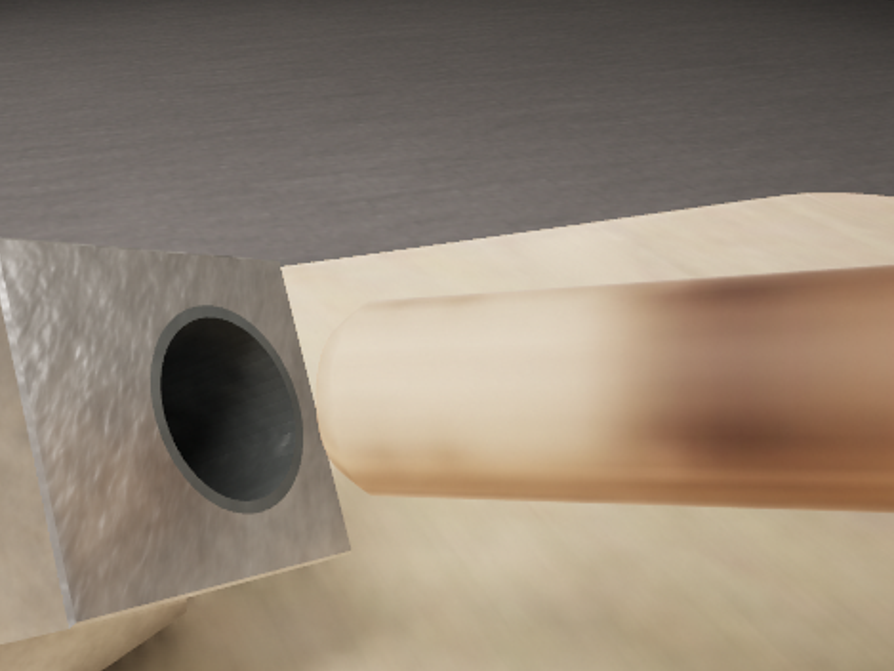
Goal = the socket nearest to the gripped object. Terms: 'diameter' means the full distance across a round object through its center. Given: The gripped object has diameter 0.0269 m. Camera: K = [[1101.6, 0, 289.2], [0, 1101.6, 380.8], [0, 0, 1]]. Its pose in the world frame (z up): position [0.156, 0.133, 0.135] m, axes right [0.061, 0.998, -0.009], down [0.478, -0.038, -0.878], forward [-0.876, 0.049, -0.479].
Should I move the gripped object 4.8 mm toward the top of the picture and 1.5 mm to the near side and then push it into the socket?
No. Tilt the gripped object's tail end 16° toward the top of the picture and 6° to the near side, pivoting on its leading end. Then make that move, and push it straight in.

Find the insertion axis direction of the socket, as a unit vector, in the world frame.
[-0.45, -0.72, -0.53]

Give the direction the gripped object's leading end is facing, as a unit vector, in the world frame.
[-0.49, -0.83, -0.26]
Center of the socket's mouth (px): [231, 407]
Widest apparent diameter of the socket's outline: 190 px
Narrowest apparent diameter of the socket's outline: 124 px
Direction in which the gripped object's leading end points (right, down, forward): [-0.86, 0.02, 0.51]
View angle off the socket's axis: 49°
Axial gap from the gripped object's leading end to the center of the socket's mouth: 20.6 mm
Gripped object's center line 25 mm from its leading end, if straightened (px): [508, 345]
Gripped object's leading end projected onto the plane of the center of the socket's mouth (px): [248, 435]
